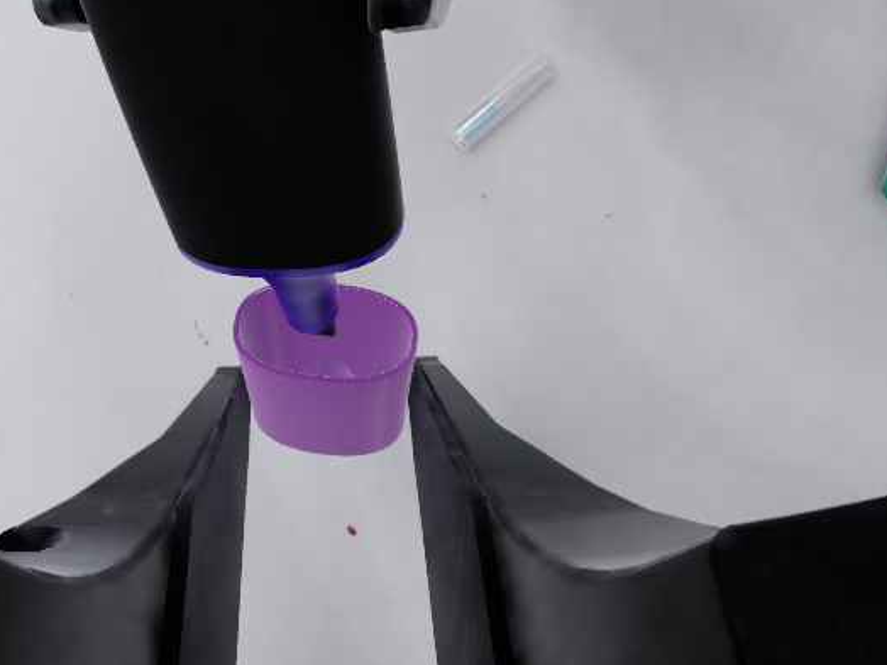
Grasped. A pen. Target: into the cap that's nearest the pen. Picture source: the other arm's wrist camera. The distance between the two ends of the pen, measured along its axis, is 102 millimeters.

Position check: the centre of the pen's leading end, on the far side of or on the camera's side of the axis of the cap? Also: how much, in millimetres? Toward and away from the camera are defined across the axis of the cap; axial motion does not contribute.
2 mm to the camera's side
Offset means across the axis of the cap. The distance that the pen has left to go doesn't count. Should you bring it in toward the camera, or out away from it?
Out away from it
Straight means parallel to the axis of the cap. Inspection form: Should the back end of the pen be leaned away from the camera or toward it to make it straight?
The back end should be leaned 2.8° toward the camera.
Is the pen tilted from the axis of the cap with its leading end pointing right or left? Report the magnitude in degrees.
6.3 degrees right
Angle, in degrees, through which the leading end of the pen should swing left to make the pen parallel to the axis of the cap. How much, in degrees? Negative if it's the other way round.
6.3
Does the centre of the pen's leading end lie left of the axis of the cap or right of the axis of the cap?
Left
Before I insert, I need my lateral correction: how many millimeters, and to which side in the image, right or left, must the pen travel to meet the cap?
1 mm, right
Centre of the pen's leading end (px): (320, 333)
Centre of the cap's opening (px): (325, 329)
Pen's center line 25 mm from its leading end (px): (290, 224)
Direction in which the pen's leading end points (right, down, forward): [0.15, 0.64, 0.75]
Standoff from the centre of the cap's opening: 2 mm
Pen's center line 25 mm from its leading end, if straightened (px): (313, 230)
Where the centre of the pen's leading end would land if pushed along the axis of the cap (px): (320, 341)
